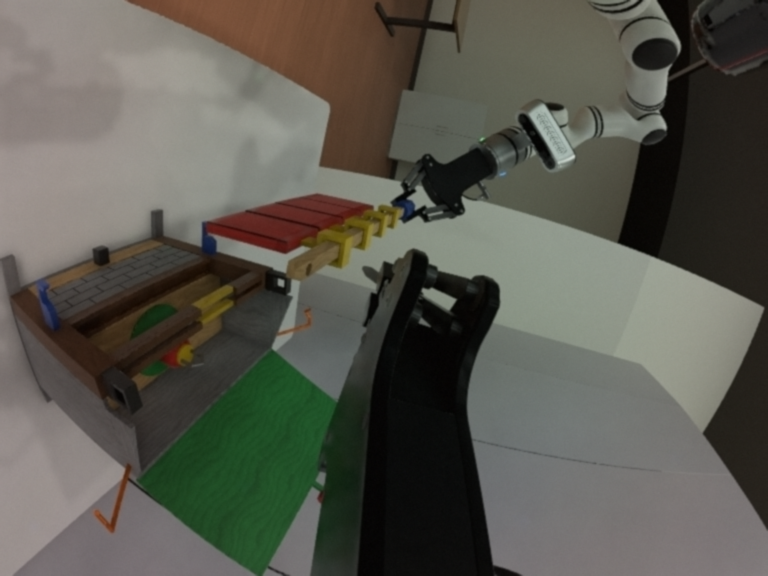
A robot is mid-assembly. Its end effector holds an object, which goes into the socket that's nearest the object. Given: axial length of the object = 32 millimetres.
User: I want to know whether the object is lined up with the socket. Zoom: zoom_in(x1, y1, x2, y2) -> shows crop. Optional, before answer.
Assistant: zoom_in(270, 190, 400, 320)
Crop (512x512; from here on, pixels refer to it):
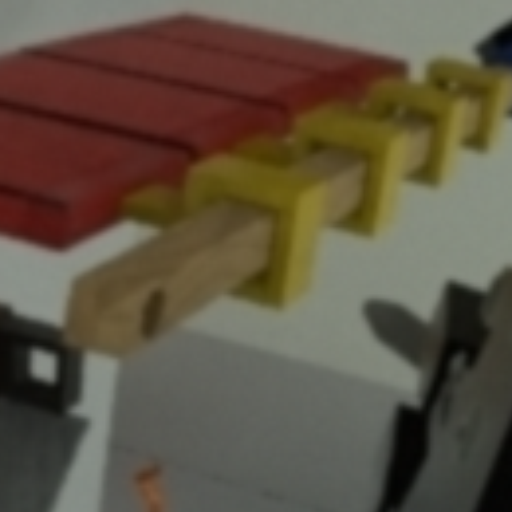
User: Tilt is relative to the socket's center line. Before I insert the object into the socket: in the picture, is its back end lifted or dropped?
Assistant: Dropped
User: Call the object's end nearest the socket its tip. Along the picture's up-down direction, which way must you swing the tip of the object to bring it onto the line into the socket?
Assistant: Downward
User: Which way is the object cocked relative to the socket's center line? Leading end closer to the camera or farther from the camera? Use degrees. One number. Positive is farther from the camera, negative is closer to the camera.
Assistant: 18
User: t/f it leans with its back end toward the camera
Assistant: true
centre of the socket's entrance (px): [152, 313]
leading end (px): [366, 305]
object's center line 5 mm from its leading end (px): [394, 326]
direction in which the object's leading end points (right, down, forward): [-0.72, -0.54, 0.43]
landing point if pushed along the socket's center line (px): [172, 254]
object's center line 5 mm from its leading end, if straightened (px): [404, 315]
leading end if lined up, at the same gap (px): [346, 366]
